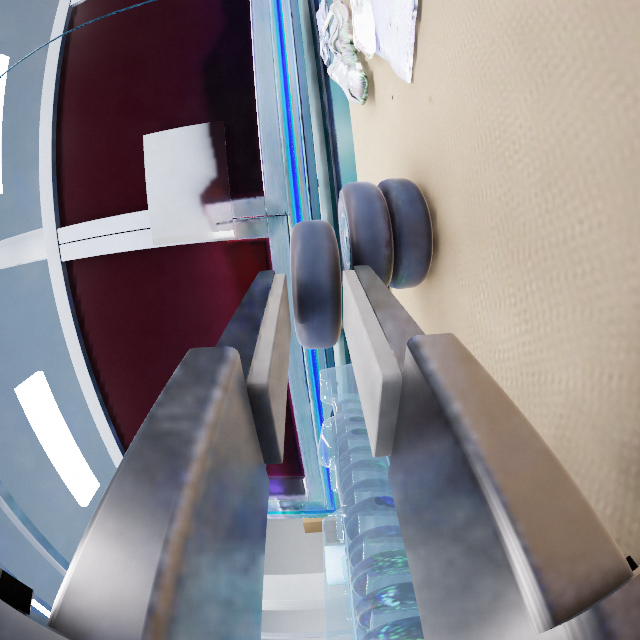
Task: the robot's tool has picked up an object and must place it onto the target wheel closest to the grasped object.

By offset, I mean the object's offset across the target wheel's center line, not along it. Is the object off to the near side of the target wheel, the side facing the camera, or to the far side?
near

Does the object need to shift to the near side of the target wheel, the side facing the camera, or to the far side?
far

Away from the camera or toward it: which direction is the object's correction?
Away from the camera.

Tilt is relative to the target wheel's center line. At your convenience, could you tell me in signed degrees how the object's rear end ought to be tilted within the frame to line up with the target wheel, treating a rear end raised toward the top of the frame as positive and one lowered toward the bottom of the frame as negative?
-3°

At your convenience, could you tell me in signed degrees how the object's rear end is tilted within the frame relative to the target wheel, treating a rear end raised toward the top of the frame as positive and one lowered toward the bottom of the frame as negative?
+3°

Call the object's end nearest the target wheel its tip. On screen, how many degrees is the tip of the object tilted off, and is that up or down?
3°, down

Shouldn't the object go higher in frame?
Yes

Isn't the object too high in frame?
No
